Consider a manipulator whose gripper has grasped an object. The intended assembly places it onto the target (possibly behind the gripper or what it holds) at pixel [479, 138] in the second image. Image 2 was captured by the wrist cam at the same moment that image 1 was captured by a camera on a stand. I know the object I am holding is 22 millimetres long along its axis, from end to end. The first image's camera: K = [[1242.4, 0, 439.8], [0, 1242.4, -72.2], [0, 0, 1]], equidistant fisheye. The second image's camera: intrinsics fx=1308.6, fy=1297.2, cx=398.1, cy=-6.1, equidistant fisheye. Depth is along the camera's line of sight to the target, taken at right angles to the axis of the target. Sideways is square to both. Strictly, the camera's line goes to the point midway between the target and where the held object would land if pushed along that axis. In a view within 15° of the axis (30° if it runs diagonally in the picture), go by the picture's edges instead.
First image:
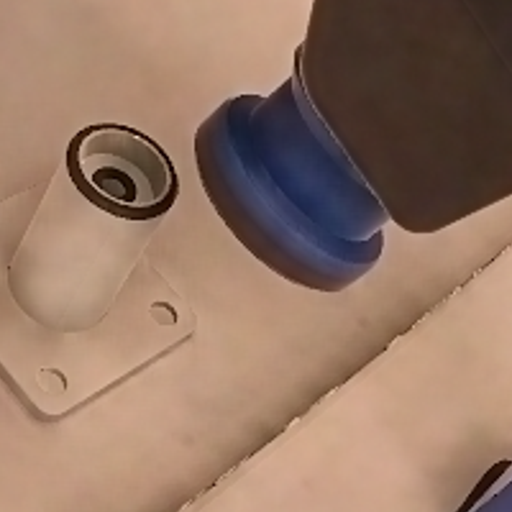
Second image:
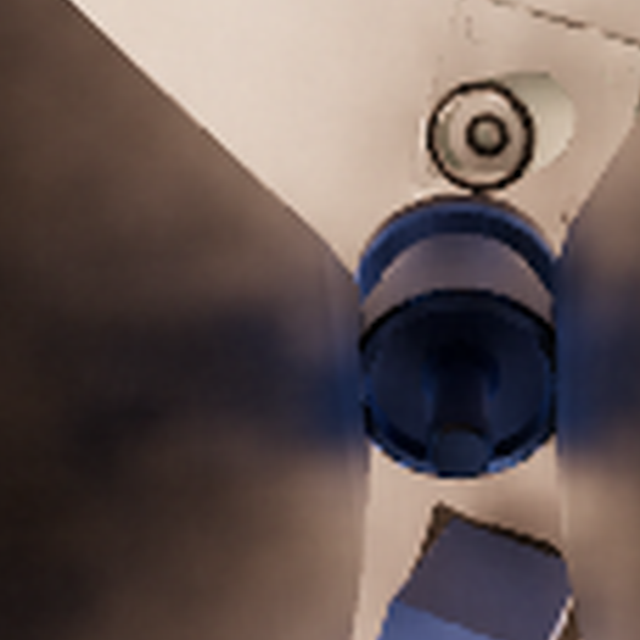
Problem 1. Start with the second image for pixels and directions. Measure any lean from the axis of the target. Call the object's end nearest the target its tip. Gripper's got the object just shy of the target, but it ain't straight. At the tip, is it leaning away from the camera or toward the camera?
Away
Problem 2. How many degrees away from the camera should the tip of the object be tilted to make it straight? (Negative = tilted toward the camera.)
-8°
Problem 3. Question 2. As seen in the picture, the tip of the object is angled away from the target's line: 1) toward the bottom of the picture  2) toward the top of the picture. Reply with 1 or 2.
2
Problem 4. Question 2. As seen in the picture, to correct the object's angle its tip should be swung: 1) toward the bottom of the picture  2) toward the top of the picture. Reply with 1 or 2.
1
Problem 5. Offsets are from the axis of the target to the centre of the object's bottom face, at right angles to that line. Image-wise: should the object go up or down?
Up
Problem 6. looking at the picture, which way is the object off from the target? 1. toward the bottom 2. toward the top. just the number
1
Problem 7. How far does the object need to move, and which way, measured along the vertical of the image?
8 mm toward the top
